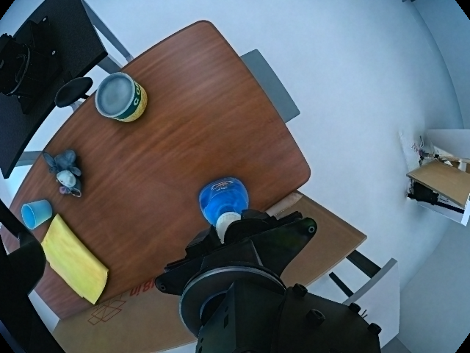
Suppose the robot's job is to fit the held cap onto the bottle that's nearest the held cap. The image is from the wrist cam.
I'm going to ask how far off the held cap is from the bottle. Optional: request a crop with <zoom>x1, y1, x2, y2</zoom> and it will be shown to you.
<zoom>180, 160, 280, 260</zoom>
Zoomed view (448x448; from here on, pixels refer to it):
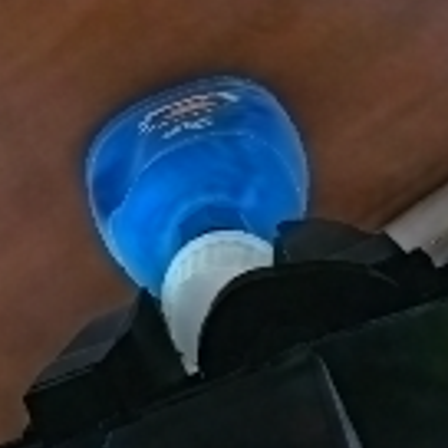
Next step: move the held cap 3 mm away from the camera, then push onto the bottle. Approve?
No. Tilt the held cap's rear end 4 degrees right and 12 degrees away from the camera, pivoting on its leading end. Then make that move, and push it straight on.
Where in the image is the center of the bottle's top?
[220, 261]
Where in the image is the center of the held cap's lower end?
[228, 293]
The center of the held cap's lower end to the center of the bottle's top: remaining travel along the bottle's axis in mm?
26 mm
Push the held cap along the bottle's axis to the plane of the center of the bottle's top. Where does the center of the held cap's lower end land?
[217, 250]
